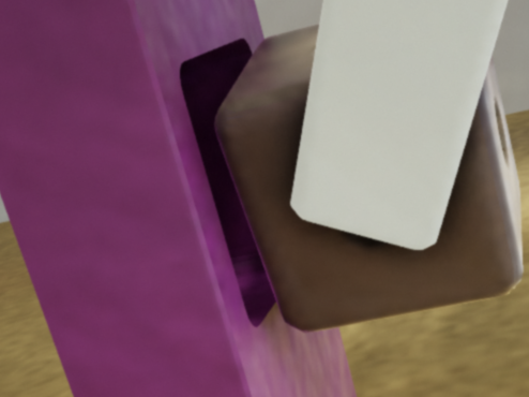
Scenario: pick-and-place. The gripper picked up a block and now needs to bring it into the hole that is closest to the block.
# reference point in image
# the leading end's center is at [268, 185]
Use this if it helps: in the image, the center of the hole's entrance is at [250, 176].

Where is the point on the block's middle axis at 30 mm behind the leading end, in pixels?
[467, 140]

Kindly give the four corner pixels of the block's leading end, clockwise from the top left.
[253, 40], [317, 236], [285, 340], [204, 117]

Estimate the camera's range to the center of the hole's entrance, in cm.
16.5 cm

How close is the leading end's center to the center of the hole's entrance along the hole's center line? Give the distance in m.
0.0025 m

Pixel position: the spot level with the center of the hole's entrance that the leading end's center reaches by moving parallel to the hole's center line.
[253, 188]

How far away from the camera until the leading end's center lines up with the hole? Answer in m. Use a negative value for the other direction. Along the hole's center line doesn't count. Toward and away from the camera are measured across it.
-0.0002

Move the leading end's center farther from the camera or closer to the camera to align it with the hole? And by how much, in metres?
closer, 0.0002 m

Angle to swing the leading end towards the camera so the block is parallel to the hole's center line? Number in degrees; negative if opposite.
0

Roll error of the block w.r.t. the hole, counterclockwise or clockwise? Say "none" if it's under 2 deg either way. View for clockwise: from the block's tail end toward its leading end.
counterclockwise

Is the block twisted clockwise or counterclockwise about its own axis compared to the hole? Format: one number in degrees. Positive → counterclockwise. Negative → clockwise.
11

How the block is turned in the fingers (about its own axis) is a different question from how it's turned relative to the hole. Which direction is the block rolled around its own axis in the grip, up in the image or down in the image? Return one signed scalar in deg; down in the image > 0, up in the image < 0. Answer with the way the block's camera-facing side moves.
4

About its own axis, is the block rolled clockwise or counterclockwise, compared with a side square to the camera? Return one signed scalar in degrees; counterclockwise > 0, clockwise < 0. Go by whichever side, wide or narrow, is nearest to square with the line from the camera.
20
